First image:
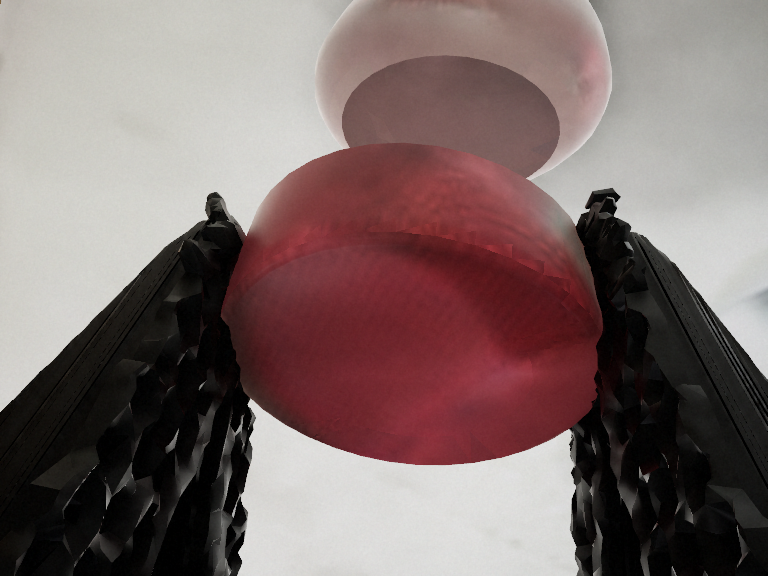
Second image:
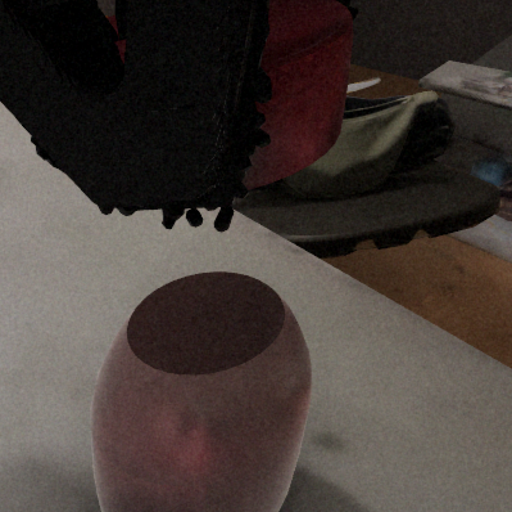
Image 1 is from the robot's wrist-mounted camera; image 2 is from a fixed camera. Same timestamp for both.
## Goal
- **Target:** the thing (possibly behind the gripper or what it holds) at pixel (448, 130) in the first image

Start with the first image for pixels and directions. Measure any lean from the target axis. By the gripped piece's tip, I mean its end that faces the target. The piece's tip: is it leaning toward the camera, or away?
away

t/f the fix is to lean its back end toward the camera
false

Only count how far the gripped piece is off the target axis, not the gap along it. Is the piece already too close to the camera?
No

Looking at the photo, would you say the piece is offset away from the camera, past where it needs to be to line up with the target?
Yes

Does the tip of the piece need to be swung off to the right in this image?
Yes.

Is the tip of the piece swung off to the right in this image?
No.
